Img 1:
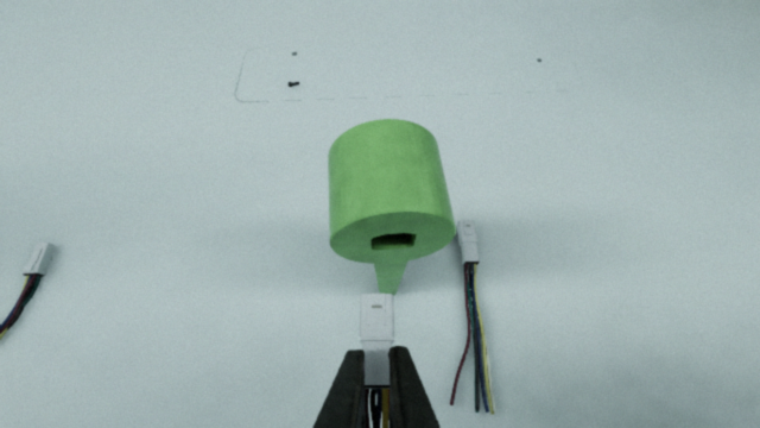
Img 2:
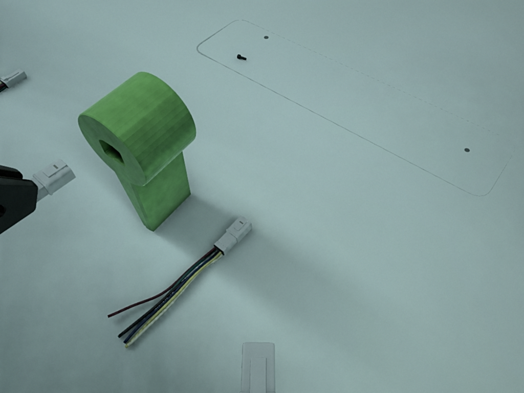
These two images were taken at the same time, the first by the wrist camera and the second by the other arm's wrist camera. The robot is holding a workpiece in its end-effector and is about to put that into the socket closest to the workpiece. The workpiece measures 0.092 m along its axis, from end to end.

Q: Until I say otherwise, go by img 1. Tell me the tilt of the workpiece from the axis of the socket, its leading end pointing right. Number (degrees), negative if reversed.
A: 7
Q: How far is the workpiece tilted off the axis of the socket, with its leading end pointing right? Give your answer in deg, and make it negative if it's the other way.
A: 7
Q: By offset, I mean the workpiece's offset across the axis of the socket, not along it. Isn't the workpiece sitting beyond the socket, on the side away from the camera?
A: No
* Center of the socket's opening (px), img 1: [393, 241]
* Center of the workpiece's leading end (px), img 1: [377, 296]
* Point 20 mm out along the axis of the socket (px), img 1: [399, 295]
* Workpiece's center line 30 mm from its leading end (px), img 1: [372, 400]
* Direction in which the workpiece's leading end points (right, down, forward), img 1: [0.04, -0.88, 0.48]
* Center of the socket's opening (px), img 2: [111, 152]
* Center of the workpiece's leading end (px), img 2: [67, 167]
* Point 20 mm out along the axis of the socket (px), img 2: [80, 178]
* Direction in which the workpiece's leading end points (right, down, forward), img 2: [0.68, -0.60, 0.42]
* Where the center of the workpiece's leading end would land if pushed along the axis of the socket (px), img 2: [99, 141]
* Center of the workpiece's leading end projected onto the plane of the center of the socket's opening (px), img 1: [372, 240]
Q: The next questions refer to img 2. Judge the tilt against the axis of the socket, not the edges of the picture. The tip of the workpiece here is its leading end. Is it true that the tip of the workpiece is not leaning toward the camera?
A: No
